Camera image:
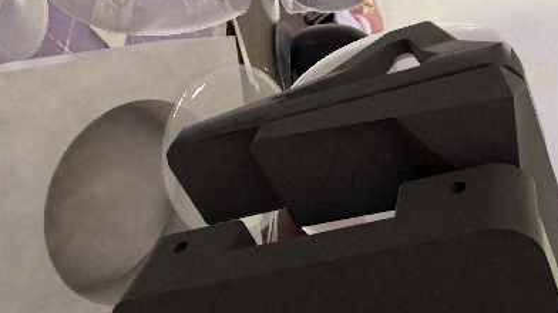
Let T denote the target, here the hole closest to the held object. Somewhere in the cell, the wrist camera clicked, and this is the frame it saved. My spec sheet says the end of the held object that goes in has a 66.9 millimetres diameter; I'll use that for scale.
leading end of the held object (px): (236, 150)
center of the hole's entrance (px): (146, 199)
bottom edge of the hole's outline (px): (126, 305)
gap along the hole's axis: 0.0085 m
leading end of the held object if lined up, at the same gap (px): (163, 201)
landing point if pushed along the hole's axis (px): (221, 149)
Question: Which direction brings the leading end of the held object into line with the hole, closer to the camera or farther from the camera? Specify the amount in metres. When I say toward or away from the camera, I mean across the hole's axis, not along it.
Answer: closer, 0.0289 m
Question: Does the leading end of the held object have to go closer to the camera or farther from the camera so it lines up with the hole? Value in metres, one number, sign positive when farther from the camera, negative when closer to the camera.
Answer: -0.0289
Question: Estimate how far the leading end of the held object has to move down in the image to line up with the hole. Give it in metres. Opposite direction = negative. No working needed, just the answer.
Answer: +0.0200
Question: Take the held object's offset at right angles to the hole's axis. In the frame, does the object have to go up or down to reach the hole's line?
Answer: It has to go down in the frame.
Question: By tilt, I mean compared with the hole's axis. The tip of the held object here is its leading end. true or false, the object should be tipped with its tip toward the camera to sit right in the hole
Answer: true
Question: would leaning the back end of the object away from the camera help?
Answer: yes
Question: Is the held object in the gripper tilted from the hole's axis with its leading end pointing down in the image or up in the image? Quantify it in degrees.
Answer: down, 3°
